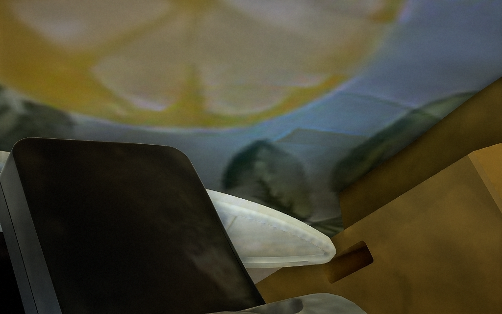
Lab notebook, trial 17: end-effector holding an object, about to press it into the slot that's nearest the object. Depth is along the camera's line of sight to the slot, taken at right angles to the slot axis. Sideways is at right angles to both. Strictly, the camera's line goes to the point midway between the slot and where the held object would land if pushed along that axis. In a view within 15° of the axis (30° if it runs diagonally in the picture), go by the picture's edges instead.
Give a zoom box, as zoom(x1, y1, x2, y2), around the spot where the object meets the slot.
zoom(220, 64, 470, 314)
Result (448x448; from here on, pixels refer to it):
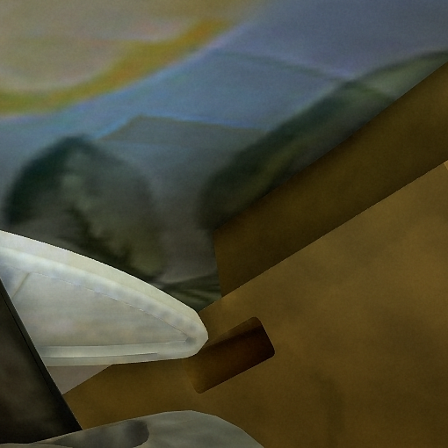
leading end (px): (198,335)
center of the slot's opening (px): (226,356)
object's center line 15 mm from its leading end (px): (62,312)
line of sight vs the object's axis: 48°
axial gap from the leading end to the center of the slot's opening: 2.8 mm
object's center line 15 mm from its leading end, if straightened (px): (71,384)
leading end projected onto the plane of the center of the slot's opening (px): (219,327)
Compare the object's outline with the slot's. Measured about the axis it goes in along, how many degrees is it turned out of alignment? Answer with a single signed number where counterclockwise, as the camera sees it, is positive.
+23 degrees
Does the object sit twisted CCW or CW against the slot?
It sits twisted 23° CCW.
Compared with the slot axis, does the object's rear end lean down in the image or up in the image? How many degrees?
up, 22°
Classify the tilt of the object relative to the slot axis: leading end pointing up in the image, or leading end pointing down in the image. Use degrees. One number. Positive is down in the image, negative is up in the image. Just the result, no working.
22
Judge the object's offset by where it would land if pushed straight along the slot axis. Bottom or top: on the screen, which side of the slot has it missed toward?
top
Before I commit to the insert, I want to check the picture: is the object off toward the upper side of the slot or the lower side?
It's off toward the upper side in the picture.
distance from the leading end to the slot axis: 2.7 mm
